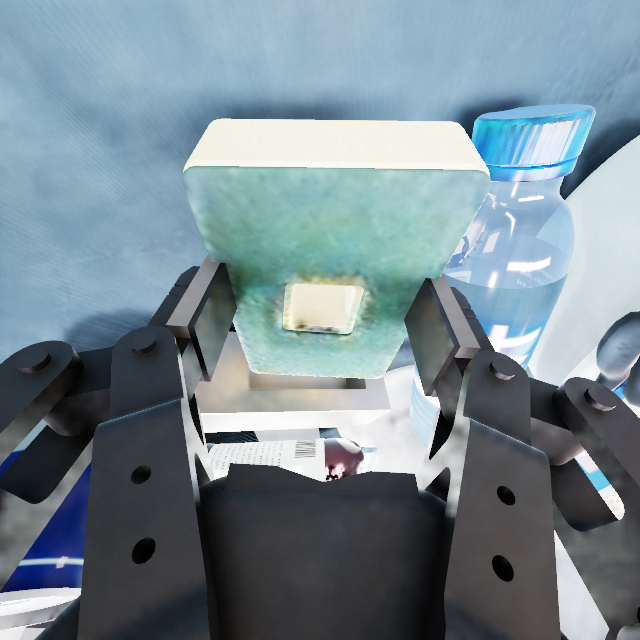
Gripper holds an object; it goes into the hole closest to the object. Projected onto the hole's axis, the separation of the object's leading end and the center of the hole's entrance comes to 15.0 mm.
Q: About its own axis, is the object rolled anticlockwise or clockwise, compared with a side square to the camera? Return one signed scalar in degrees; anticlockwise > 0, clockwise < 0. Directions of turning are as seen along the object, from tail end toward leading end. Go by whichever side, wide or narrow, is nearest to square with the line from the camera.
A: 2

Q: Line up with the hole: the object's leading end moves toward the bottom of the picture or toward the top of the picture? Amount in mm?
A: Down, 0.5 mm

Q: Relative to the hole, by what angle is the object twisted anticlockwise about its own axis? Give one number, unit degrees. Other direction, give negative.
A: -9

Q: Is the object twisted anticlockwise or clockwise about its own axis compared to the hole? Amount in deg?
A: Clockwise, 9°

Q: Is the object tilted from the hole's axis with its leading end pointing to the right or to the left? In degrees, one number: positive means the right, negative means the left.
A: 16

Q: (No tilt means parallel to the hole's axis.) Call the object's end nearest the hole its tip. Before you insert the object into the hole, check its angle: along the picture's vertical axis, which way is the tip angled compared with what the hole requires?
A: Down

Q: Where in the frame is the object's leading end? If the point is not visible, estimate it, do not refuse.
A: [317, 354]

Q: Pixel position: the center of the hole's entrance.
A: [309, 366]

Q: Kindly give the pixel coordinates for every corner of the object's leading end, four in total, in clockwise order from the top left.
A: [261, 330], [374, 336], [378, 380], [253, 374]

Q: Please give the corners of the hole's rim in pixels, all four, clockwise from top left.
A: [248, 341], [358, 348], [366, 389], [247, 388]

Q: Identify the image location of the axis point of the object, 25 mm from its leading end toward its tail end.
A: [319, 329]

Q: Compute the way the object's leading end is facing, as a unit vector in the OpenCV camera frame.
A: [-0.05, 0.58, 0.81]

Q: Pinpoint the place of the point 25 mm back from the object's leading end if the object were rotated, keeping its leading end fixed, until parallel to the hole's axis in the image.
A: [333, 331]

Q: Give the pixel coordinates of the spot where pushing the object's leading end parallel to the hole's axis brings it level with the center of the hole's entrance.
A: [309, 365]
